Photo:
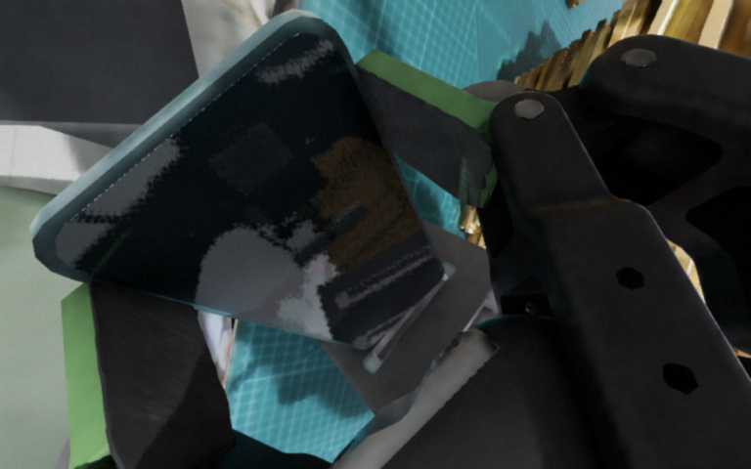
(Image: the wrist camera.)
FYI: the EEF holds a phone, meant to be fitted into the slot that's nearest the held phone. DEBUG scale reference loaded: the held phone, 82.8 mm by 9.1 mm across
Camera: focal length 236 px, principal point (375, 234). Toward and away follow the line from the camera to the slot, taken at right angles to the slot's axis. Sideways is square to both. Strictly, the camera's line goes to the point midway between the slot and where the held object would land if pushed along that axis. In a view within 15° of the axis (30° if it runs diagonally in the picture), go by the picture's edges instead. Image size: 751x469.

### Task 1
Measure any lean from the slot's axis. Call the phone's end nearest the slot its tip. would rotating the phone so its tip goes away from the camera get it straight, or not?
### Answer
no
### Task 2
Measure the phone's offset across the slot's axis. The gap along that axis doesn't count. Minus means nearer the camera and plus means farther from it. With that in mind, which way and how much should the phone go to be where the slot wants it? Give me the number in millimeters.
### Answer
-3 mm
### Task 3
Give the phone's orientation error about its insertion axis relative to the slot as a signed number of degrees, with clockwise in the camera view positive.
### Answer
11°
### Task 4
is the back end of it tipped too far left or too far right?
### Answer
left
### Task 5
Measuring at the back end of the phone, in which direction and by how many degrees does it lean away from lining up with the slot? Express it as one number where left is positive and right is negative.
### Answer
+8°
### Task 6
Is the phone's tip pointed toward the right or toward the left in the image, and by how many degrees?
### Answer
Toward the right, 8°
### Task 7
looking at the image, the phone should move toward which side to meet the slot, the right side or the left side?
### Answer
the right side
